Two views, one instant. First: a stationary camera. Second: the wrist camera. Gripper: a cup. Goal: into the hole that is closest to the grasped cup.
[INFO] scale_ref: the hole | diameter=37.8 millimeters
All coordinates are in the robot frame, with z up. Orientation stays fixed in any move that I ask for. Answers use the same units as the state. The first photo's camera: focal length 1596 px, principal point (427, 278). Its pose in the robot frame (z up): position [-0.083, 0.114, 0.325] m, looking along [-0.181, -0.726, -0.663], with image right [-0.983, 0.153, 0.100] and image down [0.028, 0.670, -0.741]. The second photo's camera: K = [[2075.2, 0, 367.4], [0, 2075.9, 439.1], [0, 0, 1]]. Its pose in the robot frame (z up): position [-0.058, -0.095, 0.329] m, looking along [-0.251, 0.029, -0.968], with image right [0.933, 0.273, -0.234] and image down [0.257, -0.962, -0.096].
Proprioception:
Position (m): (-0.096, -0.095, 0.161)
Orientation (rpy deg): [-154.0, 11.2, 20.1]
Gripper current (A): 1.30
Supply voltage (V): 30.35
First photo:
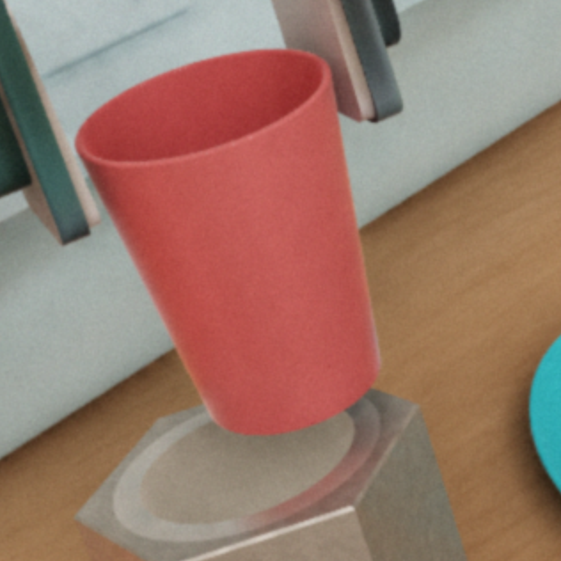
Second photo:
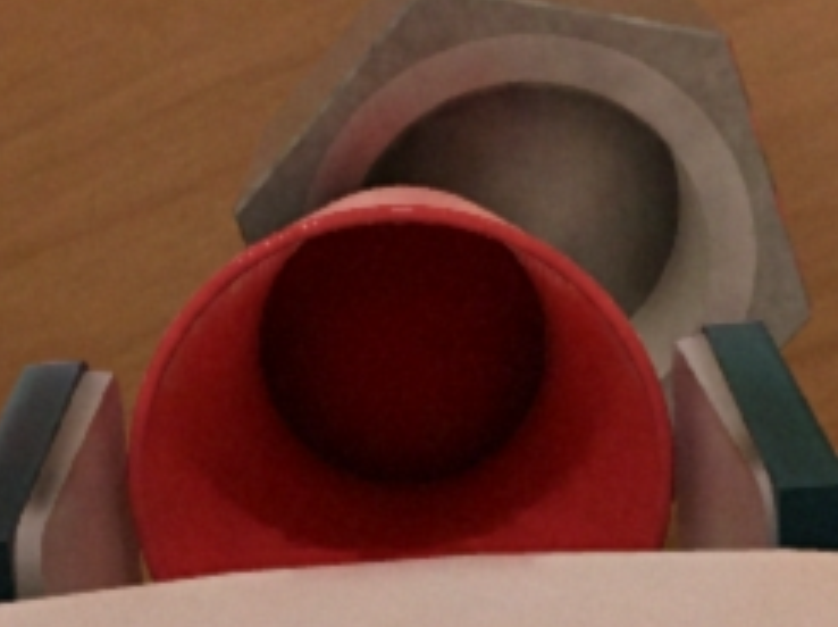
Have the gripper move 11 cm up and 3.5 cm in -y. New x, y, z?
(-0.096, -0.130, 0.271)
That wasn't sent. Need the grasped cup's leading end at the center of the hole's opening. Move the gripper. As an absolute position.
(-0.087, -0.084, 0.155)
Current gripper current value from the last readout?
1.30 A
